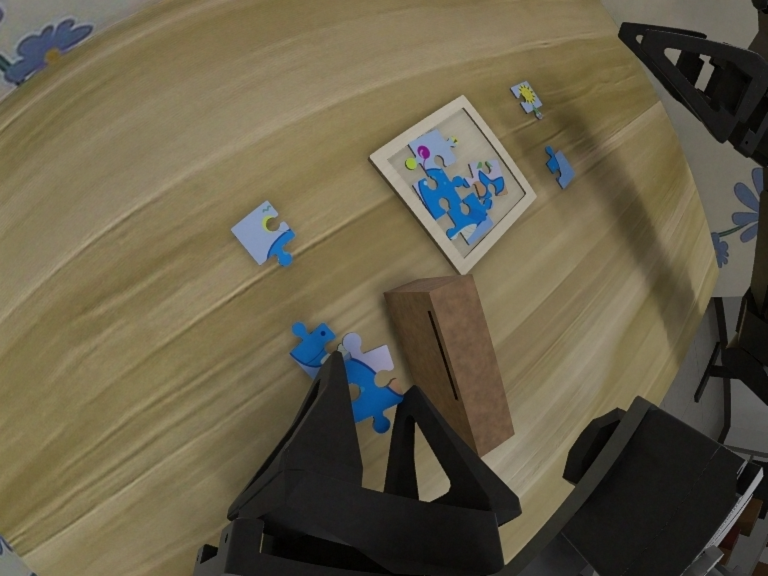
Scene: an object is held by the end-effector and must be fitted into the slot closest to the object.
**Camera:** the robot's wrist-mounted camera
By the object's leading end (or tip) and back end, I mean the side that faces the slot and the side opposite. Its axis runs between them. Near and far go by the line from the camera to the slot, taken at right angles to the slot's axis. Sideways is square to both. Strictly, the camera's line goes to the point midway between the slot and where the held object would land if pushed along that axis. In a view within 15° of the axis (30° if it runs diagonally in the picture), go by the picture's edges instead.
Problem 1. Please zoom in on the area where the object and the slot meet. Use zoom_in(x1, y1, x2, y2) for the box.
zoom_in(350, 290, 550, 490)
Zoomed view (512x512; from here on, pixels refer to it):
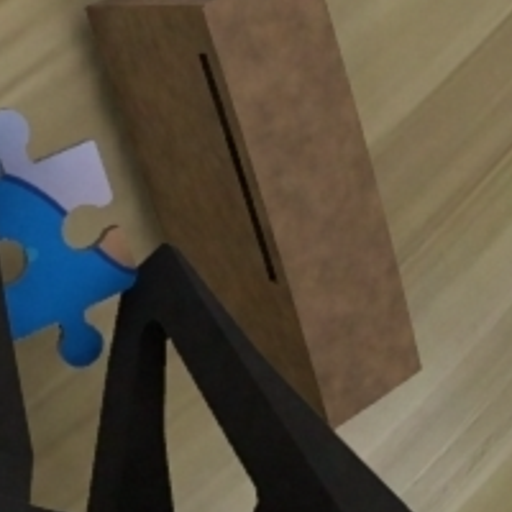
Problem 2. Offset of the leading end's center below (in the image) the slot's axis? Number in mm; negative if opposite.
-4.1
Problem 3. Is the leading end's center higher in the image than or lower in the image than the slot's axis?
Higher
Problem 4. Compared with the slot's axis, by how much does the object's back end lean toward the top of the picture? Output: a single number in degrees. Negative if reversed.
1
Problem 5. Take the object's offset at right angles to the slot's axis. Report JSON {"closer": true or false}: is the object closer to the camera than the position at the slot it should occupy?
{"closer": true}
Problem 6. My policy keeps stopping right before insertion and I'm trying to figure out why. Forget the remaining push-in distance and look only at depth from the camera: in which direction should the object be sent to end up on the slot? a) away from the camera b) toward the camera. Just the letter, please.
a
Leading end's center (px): [115, 211]
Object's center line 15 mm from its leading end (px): [44, 243]
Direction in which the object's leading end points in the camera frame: [0.88, -0.32, 0.35]
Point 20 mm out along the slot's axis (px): [158, 214]
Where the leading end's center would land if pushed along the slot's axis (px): [250, 146]
